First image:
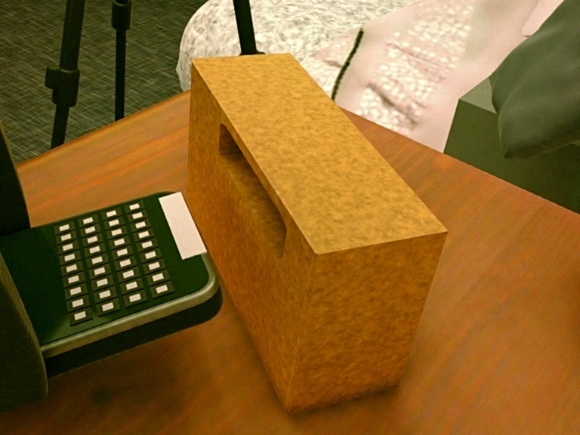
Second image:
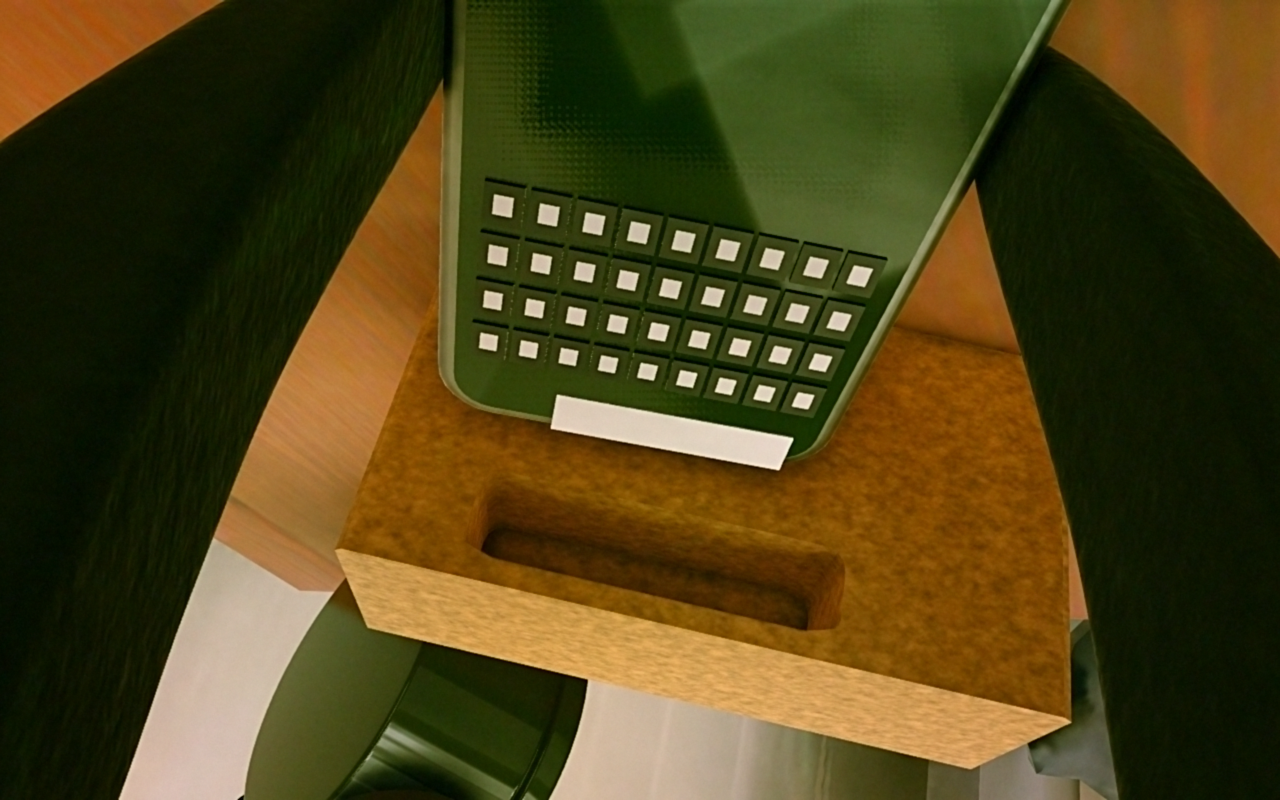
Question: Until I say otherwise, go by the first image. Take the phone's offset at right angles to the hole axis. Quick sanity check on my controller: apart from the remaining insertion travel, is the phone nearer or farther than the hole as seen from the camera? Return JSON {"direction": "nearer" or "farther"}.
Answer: {"direction": "farther"}

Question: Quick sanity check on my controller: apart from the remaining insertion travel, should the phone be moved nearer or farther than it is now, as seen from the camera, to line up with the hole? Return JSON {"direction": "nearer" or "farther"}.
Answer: {"direction": "nearer"}

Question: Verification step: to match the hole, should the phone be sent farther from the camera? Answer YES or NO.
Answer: NO

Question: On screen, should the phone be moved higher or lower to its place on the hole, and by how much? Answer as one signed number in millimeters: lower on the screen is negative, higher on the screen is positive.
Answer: +15 mm

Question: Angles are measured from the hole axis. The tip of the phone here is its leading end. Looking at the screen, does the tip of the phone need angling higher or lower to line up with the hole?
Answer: Lower

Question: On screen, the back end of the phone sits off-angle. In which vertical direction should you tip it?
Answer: Up

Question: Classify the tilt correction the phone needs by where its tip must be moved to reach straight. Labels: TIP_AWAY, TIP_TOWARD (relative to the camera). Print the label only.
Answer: TIP_AWAY

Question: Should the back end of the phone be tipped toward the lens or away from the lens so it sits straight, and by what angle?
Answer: Toward the lens, 9.2°
